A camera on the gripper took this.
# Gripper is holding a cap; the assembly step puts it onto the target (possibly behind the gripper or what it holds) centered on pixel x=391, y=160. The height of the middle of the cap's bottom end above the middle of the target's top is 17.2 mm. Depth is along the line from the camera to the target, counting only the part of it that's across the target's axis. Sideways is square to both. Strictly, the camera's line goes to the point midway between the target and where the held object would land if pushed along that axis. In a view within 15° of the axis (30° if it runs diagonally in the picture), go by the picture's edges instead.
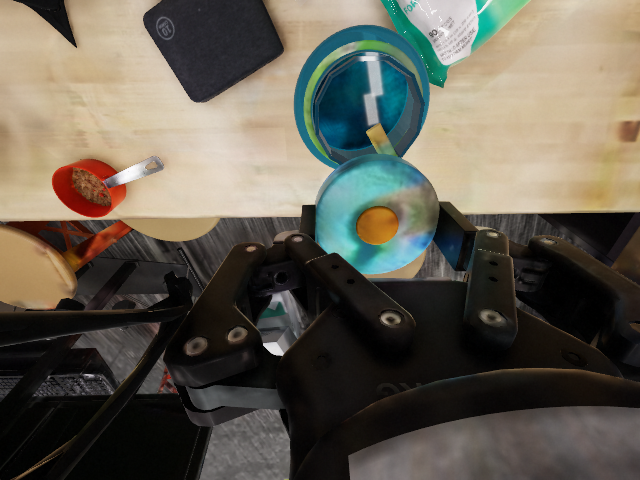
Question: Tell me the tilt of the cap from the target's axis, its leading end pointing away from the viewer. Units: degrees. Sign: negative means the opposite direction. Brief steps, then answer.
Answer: If it were straight, the cap would be seen about 30° from end-on
It's seen about 25° from end-on
Its back end leans 30 - 25 = 5° toward the viewer, so its leading end points away from the viewer
Final answer: 5
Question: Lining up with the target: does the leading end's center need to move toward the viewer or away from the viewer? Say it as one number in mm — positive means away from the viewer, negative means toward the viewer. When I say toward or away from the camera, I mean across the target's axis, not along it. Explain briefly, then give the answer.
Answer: Leading end at (371, 212), target at (391, 160)
Gap along the axis ≈ 17.2 mm
Pushed straight on, it lands at (367, 199)
Its miss has a component of 25.1 px away from the viewer
Scale that way ≈ 1.48 px/mm
Offset = 25.1 / 1.48 = 17.0 mm
Final answer: -17.0
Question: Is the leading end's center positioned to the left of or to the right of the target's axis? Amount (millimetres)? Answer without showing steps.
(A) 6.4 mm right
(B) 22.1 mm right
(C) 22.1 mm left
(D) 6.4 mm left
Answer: C
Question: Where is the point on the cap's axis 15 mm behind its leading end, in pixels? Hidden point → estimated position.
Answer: (376, 223)
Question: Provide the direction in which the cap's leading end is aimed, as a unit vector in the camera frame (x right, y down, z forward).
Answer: [-0.01, -0.47, 0.88]
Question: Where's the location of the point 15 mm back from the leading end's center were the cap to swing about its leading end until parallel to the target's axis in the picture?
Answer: (375, 225)
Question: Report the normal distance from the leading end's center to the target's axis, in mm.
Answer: 27.9 mm
